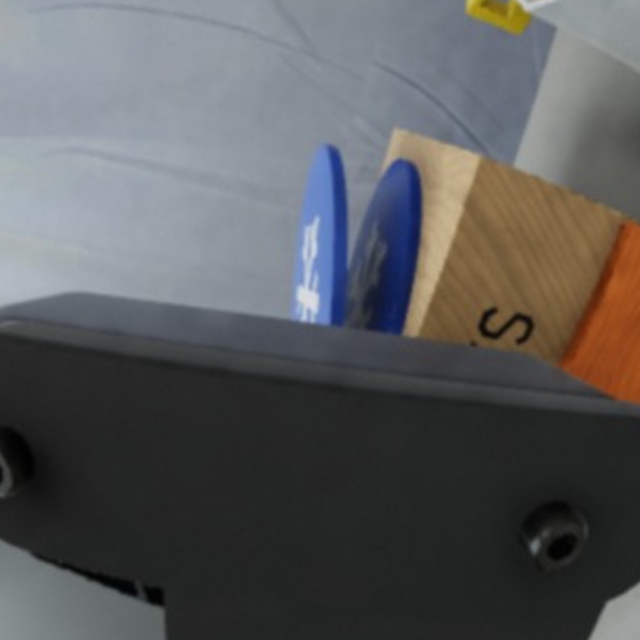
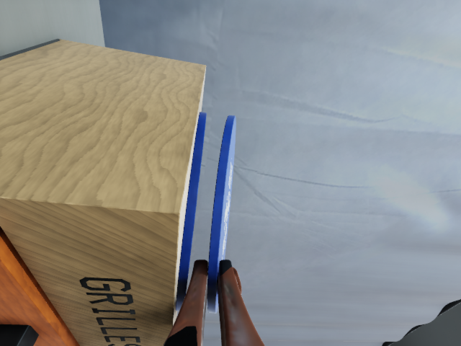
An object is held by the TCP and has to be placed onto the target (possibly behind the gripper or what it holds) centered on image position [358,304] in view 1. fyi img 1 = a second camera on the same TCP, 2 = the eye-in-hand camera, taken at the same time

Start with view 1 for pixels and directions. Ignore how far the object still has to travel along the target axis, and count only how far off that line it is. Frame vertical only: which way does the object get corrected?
Toward the top

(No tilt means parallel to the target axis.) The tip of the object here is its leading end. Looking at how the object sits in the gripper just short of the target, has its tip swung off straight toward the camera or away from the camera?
Its tip has swung 4° away from the camera.

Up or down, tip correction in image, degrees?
Down 9°

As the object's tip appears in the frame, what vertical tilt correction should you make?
Tip tilted down

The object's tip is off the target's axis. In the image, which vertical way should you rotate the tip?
Down
